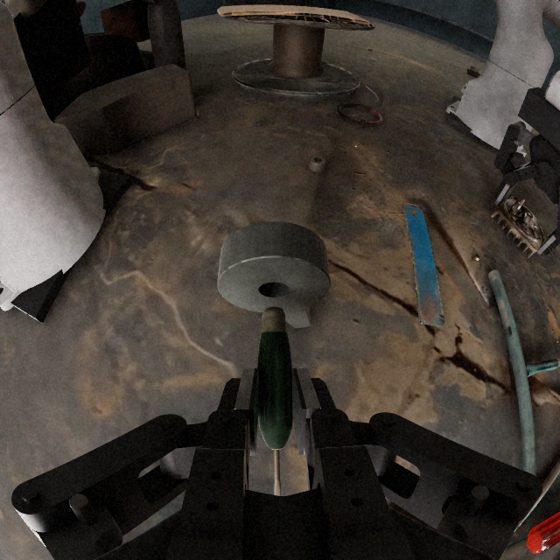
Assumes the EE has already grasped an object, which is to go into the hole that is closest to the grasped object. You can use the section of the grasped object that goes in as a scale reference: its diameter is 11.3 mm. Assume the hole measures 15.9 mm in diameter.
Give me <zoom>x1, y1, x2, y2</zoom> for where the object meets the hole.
<zoom>200, 270, 330, 400</zoom>
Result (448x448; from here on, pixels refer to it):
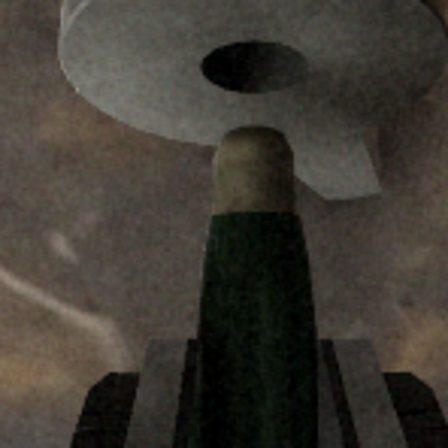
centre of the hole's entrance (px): (255, 68)
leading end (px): (253, 127)
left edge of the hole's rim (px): (200, 68)
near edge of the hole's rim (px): (254, 40)
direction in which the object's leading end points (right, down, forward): [-0.02, -0.96, 0.28]
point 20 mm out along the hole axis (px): (256, 196)
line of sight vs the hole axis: 61 deg
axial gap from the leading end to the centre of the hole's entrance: 10.4 mm
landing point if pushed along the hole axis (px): (253, 62)
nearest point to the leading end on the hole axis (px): (255, 132)
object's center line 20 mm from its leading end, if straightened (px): (255, 264)
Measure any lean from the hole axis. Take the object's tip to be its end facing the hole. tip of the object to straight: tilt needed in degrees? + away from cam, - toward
+15°
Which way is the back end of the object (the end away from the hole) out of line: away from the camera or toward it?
Away from the camera
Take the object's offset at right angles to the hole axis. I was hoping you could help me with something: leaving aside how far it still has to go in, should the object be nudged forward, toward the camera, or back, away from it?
back
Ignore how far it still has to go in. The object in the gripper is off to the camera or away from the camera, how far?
To the camera, 1.9 mm.
